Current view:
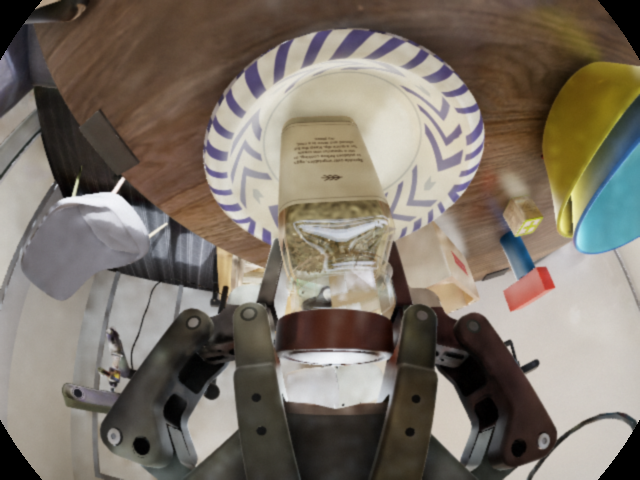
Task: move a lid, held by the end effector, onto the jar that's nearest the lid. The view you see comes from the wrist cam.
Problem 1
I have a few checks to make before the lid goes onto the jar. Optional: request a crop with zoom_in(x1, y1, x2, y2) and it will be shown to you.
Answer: zoom_in(240, 210, 480, 450)
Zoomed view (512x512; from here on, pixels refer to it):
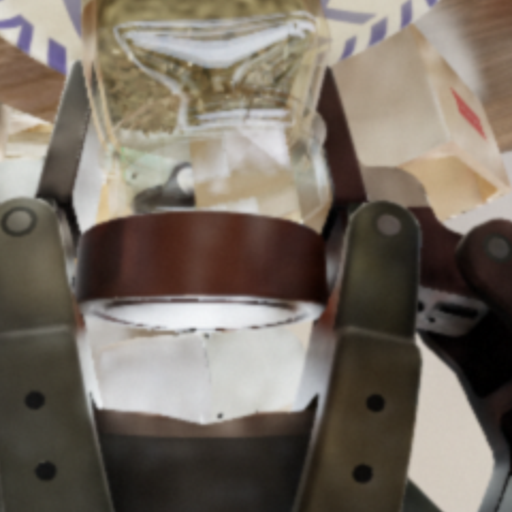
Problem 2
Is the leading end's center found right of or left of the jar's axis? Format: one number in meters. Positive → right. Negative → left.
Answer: -0.004
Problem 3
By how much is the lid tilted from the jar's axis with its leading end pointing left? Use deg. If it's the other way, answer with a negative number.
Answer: -7
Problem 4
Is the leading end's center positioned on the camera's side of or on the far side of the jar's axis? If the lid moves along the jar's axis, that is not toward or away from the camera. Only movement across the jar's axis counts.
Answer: far side
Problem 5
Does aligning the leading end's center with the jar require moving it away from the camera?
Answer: no
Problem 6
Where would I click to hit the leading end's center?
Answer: (201, 249)
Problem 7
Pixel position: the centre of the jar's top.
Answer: (221, 217)
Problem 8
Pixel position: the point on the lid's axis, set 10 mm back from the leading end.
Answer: (200, 305)
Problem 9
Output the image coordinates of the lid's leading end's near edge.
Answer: (193, 208)
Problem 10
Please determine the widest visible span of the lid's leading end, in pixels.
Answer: 245 px
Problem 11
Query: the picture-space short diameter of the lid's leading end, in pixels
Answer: 67 px
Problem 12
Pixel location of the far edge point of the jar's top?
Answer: (222, 245)
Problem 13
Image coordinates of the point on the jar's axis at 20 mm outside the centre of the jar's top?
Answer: (236, 334)
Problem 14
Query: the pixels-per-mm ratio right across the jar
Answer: 6.0
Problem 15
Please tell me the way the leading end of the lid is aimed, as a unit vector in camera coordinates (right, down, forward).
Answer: [0.04, -0.82, 0.57]
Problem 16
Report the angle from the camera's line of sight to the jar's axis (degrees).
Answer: 72 degrees
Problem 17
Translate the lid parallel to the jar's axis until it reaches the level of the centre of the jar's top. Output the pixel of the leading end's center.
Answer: (199, 229)
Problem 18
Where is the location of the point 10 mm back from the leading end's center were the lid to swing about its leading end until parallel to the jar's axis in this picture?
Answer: (207, 304)
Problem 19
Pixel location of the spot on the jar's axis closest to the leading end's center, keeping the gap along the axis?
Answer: (224, 237)
